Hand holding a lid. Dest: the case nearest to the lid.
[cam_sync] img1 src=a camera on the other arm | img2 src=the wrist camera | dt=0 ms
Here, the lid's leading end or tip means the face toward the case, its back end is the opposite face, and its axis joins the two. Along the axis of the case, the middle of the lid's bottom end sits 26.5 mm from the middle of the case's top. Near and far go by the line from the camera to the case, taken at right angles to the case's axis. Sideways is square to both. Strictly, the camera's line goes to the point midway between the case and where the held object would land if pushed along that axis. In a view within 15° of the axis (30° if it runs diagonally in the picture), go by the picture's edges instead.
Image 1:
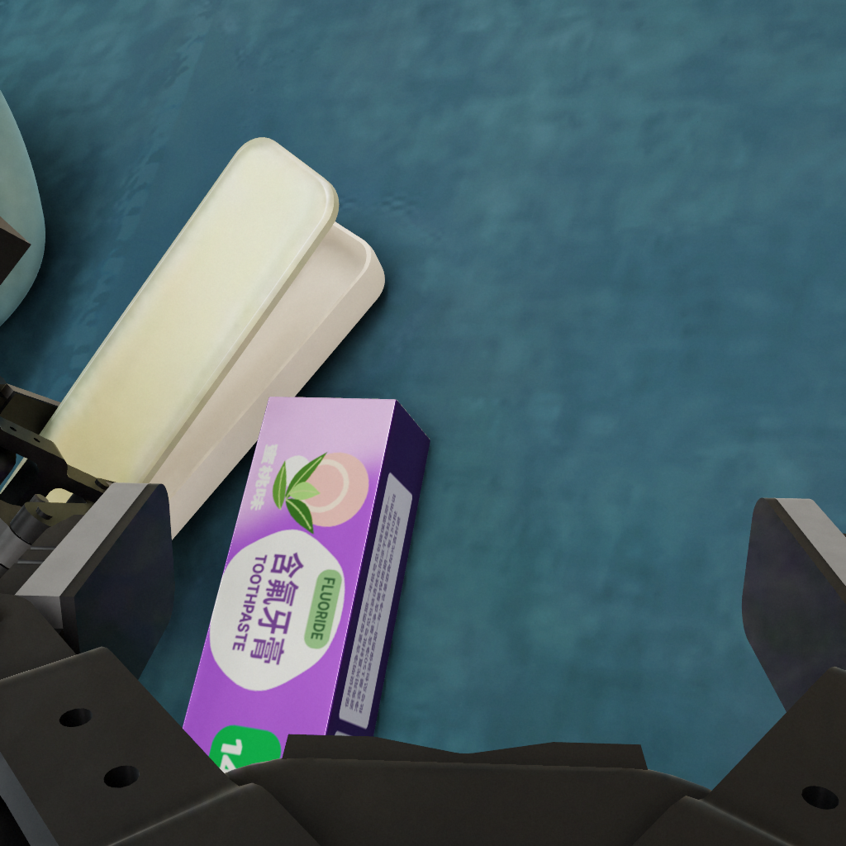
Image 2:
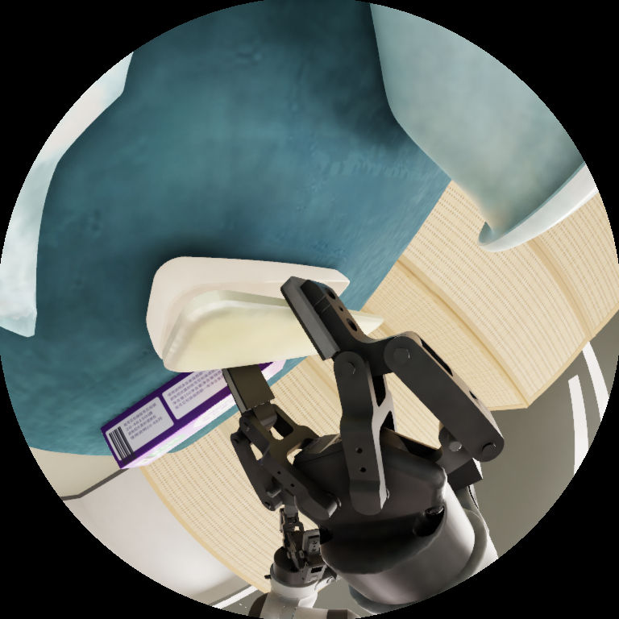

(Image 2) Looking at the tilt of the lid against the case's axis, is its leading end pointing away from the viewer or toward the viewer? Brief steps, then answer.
If it were straight, the lid would be seen about 80° from end-on
It's seen about 73° from end-on
Its back end leans 80 - 73 = 7° toward the viewer, so its leading end points away from the viewer
Answer: away
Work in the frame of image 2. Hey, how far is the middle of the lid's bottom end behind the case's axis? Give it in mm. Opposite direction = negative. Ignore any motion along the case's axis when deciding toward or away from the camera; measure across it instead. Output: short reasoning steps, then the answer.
Image 2: leading end at [316, 331], case at [291, 305]
Image 1: leading end at [158, 372], case at [194, 400]
Let g be the gap along the axis, d the offset away from image 2's camera, and s the offset to the right in image 2
s ≈ 0.0 mm
In image 2 it looks 24.9 mm out along the axis: 0.94 g + 0.33 d = 24.9
In image 1 it looks 0.2 mm across the axis (down is positive): -0.88 d - 0.47 s = 0.2
Solving: g = 26.6 mm, d = -0.2 mm
Answer: -0.2
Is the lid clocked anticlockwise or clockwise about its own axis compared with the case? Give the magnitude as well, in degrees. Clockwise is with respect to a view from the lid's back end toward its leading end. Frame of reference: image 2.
clockwise, 3°
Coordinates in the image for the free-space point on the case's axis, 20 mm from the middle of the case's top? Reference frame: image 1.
[168, 379]
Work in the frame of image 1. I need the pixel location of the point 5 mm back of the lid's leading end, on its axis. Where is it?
[150, 369]
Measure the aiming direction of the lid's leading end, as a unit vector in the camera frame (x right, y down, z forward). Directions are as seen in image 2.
[-0.47, -0.79, 0.39]
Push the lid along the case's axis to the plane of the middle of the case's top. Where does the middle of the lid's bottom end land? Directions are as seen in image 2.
[291, 305]
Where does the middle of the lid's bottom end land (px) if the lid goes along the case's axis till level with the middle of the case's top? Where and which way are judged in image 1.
[194, 400]
